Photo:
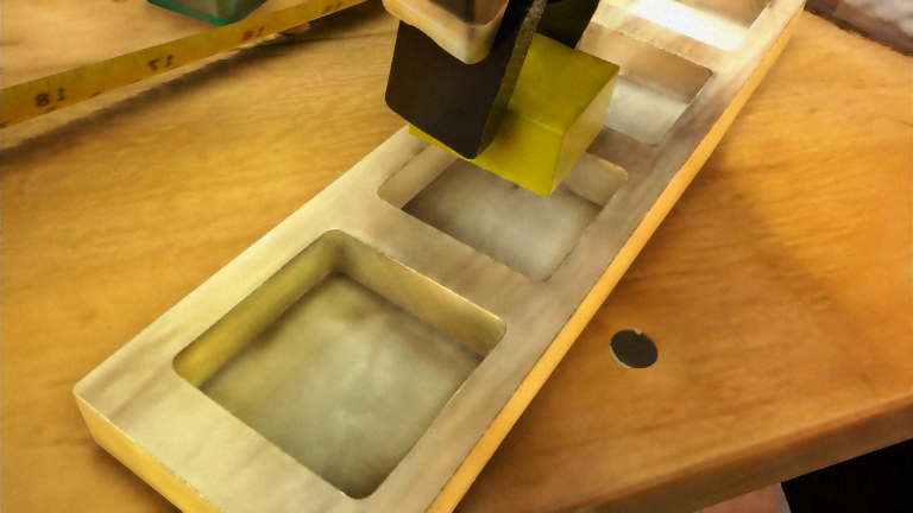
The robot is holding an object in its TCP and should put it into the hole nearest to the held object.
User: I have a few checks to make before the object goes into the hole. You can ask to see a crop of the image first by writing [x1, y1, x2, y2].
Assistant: [280, 0, 740, 460]
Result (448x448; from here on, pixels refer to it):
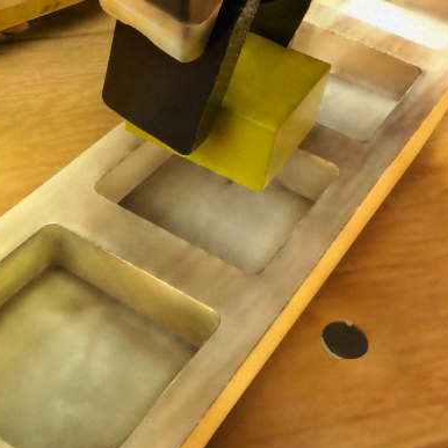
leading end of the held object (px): (221, 128)
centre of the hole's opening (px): (220, 178)
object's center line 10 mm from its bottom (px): (229, 89)
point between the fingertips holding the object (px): (200, 92)
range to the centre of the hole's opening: 15.2 cm
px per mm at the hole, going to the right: 4.9
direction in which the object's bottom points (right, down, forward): [-0.12, 0.67, 0.73]
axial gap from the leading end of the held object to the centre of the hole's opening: 3 mm
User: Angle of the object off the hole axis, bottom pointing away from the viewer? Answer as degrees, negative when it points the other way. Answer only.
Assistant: 0
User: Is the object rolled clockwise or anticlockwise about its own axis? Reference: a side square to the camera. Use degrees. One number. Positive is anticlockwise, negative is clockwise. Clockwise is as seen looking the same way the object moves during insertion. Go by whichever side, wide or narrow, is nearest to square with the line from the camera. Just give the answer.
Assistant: -20
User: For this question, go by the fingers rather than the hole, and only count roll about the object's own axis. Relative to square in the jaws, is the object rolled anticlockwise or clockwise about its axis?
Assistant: anticlockwise
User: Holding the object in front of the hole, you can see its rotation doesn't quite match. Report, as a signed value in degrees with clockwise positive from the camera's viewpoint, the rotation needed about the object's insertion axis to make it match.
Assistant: +3 degrees
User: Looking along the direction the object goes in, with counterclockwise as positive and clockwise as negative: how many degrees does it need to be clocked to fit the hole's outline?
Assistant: -3°
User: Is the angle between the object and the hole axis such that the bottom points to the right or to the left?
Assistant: left
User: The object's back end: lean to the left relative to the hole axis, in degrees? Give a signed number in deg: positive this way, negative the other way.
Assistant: -2
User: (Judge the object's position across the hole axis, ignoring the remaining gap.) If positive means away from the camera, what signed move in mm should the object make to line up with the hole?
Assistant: -13 mm
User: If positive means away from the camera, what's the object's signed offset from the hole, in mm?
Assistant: +13 mm
